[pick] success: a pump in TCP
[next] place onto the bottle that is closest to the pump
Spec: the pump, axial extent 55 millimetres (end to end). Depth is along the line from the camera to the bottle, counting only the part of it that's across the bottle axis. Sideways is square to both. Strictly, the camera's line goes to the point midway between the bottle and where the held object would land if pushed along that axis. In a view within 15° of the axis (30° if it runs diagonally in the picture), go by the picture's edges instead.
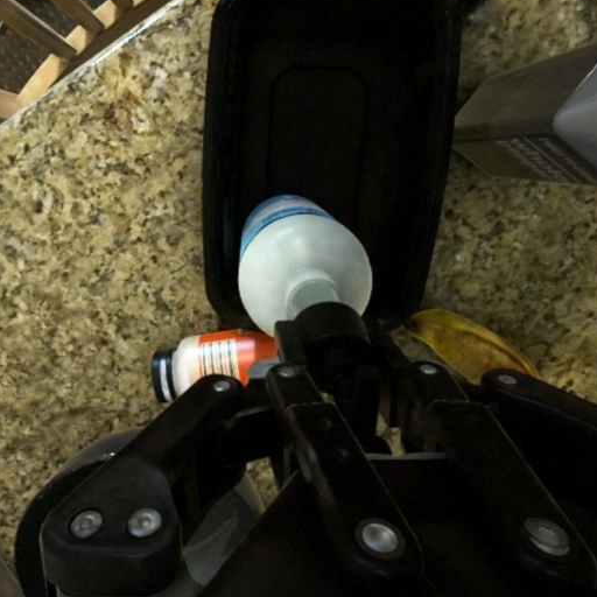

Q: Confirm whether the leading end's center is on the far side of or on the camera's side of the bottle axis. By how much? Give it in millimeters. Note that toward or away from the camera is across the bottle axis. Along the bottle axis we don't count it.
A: 3.9 mm to the far side
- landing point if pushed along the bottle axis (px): (318, 313)
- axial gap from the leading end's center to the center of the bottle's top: 17.2 mm
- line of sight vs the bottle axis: 21°
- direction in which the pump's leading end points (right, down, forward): [-0.01, -0.48, 0.88]
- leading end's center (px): (326, 329)

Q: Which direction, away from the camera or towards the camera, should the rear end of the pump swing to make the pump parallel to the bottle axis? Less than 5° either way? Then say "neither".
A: towards
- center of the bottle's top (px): (315, 305)
